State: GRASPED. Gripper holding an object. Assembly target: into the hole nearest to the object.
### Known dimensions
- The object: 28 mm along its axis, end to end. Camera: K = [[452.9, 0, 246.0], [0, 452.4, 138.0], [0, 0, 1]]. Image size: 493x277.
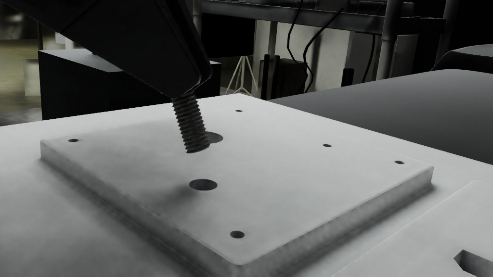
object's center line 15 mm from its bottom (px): (185, 104)
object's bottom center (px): (198, 149)
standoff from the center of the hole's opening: 10 mm
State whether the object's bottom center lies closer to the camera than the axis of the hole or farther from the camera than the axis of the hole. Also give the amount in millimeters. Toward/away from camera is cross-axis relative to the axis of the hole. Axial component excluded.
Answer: farther, 5 mm
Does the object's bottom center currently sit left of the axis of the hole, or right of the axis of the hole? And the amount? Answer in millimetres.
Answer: left, 2 mm
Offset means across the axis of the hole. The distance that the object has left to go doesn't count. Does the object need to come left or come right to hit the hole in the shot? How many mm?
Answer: Right, 2 mm
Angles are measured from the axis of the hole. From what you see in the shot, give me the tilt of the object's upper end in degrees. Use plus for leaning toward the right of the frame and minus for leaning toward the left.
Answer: -19°
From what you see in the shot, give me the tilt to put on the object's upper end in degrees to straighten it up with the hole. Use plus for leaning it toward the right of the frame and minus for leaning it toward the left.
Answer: 19°
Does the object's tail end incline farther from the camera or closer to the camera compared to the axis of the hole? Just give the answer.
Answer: farther
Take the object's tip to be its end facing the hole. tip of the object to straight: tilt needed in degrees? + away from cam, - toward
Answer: +7°
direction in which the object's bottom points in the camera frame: [0.26, 0.94, 0.20]
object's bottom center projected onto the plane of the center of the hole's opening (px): (197, 177)
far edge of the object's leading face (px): (199, 146)
